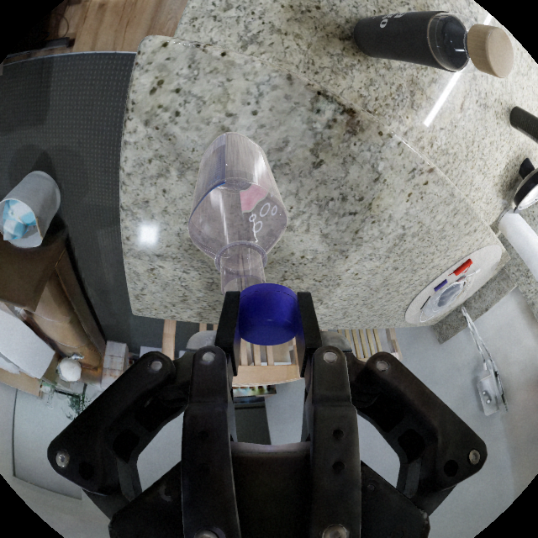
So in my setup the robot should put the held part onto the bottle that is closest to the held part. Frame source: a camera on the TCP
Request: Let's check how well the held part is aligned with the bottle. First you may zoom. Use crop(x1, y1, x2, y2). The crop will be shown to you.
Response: crop(160, 220, 330, 390)
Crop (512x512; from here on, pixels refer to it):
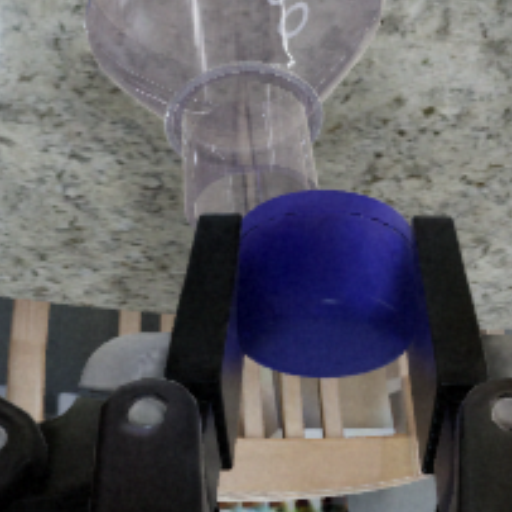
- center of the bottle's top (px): [252, 208]
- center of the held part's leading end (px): [323, 241]
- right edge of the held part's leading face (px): [412, 240]
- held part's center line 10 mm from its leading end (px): [323, 294]
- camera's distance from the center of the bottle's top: 12.9 cm
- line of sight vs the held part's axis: 57 deg
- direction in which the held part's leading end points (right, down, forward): [0.00, -0.76, 0.65]
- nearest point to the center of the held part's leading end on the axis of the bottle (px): [259, 265]
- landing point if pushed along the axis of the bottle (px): [313, 184]

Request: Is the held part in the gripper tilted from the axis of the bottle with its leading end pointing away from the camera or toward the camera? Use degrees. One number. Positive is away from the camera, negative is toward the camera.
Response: 1

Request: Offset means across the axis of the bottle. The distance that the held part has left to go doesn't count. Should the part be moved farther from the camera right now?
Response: Yes

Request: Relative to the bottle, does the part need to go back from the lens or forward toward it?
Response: Back from the lens, 5 mm.
